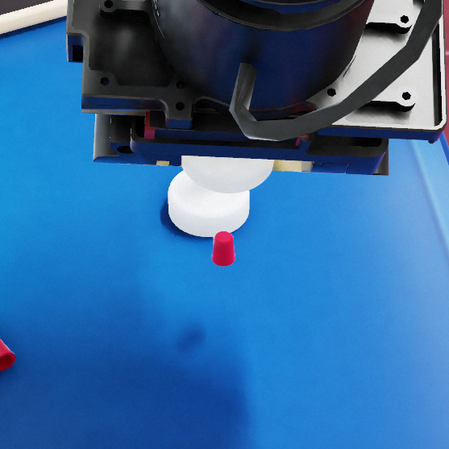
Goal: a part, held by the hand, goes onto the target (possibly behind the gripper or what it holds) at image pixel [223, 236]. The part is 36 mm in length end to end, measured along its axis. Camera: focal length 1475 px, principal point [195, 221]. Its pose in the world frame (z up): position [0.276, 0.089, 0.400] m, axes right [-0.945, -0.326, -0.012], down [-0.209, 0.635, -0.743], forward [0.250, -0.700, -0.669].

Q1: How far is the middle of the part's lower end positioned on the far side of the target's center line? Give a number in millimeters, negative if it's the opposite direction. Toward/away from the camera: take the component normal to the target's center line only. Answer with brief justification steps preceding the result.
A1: Bottom at [226, 154], target at [223, 236]
Gap along the axis ≈ 38.7 mm
Pushed straight on, it lands at [226, 240]
Its miss has a component of 3.9 px to the near side
Scale that way ≈ 1.93 px/mm
Offset = 3.9 / 1.93 = 2.0 mm
Answer: -2.0
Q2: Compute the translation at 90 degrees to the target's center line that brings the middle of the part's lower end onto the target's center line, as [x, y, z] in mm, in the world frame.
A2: [1.6, -1.6, 0.0]
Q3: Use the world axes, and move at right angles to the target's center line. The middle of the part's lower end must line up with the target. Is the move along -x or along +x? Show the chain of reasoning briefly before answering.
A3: Move right ≈ -1.0 mm, along [-0.95, -0.31, 0.00]
Move to the far side ≈ 2.0 mm, along [0.31, -0.95, 0.00]
x: -1.0 × -0.95 + 2.0 × 0.31 = 1.6 mm
Answer: +x
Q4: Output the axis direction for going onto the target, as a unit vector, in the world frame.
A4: [0.00, 0.00, -1.00]
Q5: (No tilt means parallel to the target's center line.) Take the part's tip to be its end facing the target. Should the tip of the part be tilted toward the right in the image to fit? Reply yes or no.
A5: yes
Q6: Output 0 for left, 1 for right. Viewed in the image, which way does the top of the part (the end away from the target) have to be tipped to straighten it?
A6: 0
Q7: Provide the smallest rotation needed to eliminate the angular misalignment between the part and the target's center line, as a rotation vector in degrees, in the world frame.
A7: [11, 9, 0]
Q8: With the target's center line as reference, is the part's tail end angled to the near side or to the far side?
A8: Near side
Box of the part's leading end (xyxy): [178, 117, 274, 193]
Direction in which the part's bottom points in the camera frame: [-0.07, 0.57, 0.82]
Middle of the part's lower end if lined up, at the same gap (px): [223, 151]
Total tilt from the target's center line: 14 deg
